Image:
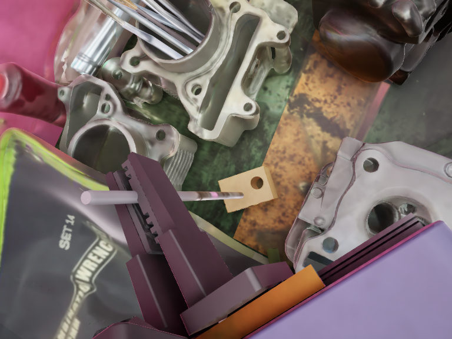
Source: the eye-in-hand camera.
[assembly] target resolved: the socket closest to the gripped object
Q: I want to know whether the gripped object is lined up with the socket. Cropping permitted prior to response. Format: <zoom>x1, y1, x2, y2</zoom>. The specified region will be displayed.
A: <zoom>190, 160, 290, 260</zoom>
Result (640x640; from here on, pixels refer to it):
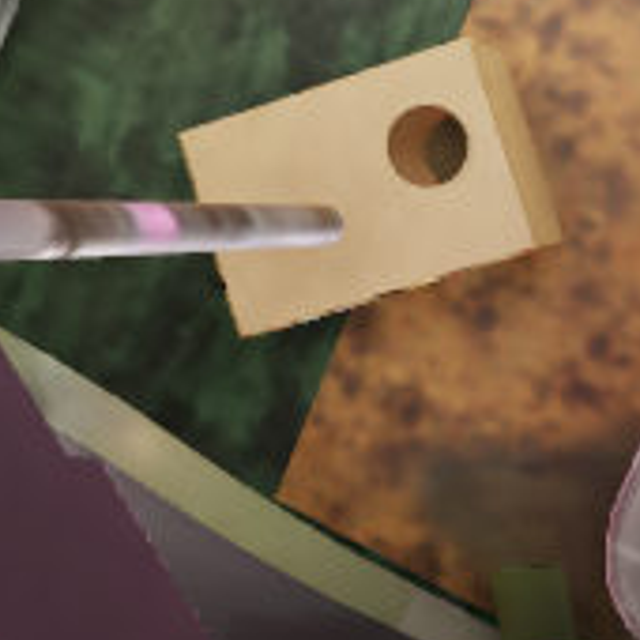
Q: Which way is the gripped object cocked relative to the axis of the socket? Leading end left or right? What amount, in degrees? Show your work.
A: Leading end at (326, 225)
50 mm back along its center line: (179, 227)
If it were straight, that would be at (225, 232)
The difference has a component of 47.1 px left
At about 9.68 px/mm, that's 47.1 / 9.68 = 4.9 mm
Its rear end leans asin(4.9 / 50) = 6° that way, so its leading end points right
So: 6° right
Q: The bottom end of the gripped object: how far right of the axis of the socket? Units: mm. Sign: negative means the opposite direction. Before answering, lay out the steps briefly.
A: Leading end at (326, 225), socket at (427, 145)
Gap along the axis ≈ 22.7 mm
Pushed straight in, it lands at (361, 222)
Its miss has a component of 66.5 px left
Scale that way ≈ 7.41 px/mm
Offset = 66.5 / 7.41 = 9.0 mm
So: -9.0
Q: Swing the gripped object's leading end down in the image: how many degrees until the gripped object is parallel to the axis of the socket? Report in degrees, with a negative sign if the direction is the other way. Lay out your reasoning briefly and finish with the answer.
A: Leading end at (326, 225)
50 mm back along its center line: (179, 227)
If it were straight, that would be at (225, 232)
The difference has a component of 4.7 px up in the image
At about 10.06 px/mm, that's 4.7 / 10.06 = 0.5 mm
Its rear end leans asin(0.5 / 50) = 1° that way, so its leading end points down in the image
So: -1
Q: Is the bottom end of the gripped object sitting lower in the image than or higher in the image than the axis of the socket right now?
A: lower
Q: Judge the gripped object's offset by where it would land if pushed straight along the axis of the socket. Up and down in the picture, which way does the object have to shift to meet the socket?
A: Up
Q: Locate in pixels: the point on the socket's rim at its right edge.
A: (468, 145)
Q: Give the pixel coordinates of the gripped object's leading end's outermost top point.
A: (326, 204)
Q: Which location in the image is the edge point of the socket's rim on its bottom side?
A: (427, 187)
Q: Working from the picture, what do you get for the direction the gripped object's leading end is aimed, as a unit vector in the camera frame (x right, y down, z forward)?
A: [0.34, 0.07, 0.94]
